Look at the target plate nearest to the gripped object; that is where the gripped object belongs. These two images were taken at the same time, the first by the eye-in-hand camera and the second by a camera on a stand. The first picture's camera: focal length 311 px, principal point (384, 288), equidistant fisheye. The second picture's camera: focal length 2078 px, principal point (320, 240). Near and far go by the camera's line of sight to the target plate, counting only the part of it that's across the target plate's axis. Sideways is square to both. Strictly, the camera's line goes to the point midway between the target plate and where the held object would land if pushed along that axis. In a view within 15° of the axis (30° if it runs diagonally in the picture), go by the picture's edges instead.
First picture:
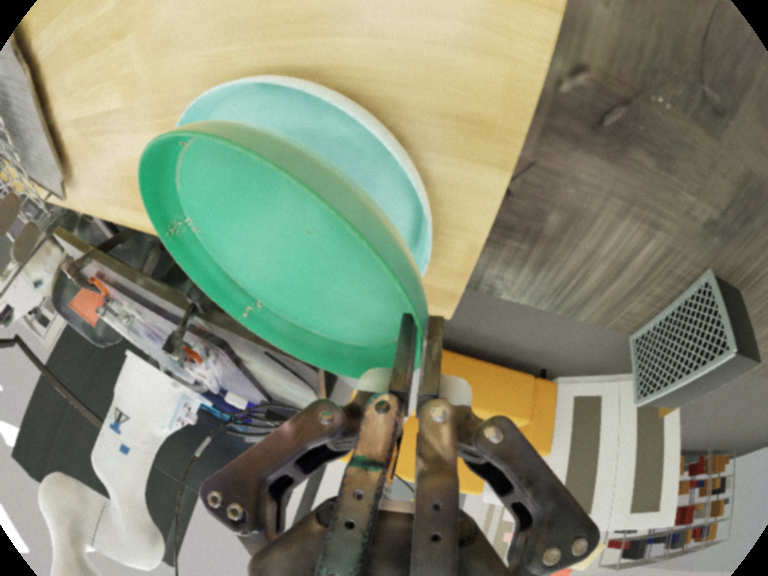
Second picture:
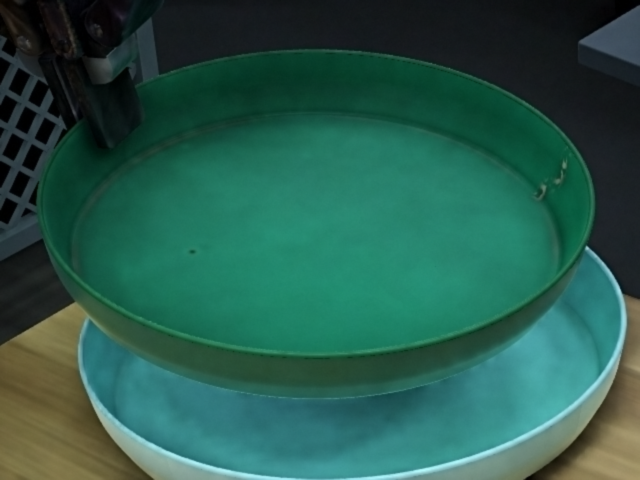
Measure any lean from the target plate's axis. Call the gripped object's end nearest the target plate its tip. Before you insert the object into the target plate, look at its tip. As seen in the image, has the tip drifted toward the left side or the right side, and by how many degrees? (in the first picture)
The right side, 6 degrees
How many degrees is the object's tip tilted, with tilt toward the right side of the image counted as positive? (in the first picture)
6°
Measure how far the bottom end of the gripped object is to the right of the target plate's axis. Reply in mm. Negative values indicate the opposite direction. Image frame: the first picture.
11.3
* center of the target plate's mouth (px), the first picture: (281, 223)
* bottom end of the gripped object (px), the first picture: (281, 258)
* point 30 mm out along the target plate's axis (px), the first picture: (257, 260)
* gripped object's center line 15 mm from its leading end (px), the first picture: (266, 277)
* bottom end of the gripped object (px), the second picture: (315, 244)
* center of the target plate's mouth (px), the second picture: (350, 318)
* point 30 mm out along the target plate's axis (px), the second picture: (343, 241)
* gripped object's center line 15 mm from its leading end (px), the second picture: (315, 207)
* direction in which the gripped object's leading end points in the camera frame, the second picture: [-0.01, 0.83, 0.56]
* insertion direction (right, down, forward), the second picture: [0.08, 0.87, 0.49]
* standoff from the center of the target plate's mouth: 24.2 mm
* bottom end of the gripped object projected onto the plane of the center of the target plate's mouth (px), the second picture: (321, 306)
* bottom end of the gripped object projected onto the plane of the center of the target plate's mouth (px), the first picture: (300, 228)
